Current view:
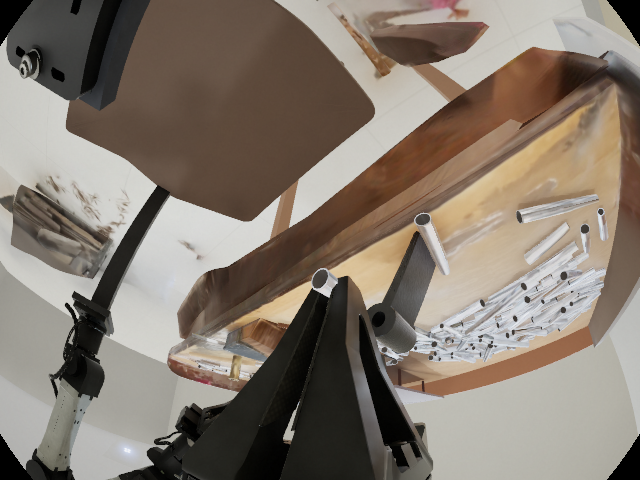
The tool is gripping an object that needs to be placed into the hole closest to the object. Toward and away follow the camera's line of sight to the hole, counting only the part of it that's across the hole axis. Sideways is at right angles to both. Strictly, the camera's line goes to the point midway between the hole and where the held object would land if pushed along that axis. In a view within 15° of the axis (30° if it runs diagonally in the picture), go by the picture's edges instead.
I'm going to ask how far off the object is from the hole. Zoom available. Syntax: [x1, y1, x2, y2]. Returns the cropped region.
[320, 270, 420, 370]
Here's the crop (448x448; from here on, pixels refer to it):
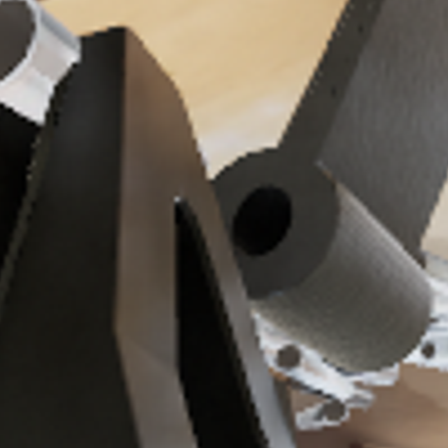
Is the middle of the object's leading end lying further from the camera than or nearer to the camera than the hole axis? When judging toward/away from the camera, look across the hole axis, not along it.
further
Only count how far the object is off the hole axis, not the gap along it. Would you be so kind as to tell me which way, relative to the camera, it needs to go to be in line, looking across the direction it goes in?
Toward the camera
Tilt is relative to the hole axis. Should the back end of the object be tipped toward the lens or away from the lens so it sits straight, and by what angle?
Away from the lens, 9.7°
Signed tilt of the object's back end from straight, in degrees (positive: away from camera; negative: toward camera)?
-9.7°
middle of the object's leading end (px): (186,170)
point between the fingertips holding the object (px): (85,77)
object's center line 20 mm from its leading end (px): (107,115)
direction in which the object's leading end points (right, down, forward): [0.49, 0.47, 0.73]
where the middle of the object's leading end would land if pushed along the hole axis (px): (228,204)
